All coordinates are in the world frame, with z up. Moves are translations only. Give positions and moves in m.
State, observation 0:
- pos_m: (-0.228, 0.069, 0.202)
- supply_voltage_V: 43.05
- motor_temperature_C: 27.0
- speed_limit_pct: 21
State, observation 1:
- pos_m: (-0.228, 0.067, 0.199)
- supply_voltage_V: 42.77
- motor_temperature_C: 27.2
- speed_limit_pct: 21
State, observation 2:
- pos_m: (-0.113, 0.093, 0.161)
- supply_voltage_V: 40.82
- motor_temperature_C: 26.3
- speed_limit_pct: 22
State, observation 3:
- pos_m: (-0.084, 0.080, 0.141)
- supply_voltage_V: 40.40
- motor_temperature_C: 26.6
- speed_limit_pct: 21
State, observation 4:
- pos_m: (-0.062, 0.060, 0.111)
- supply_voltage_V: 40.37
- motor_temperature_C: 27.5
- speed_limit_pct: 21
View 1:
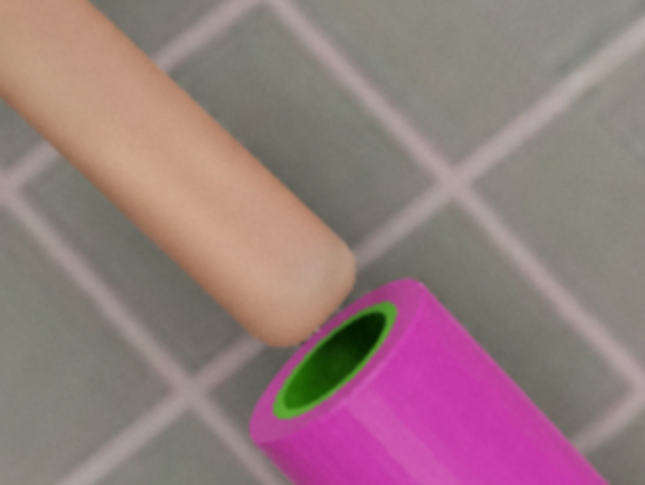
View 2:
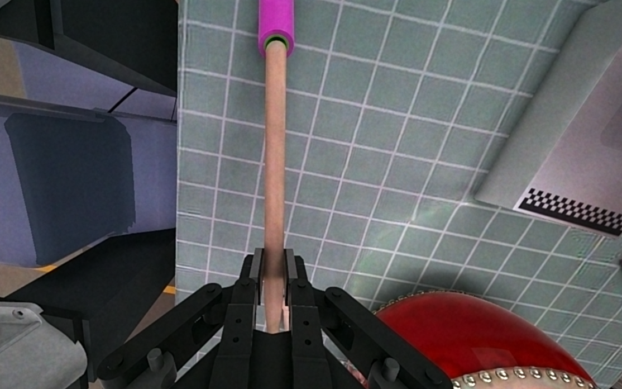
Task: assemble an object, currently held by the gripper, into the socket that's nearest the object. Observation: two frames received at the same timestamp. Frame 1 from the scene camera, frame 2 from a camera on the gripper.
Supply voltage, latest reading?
40.37 V

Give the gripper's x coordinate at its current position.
-0.062
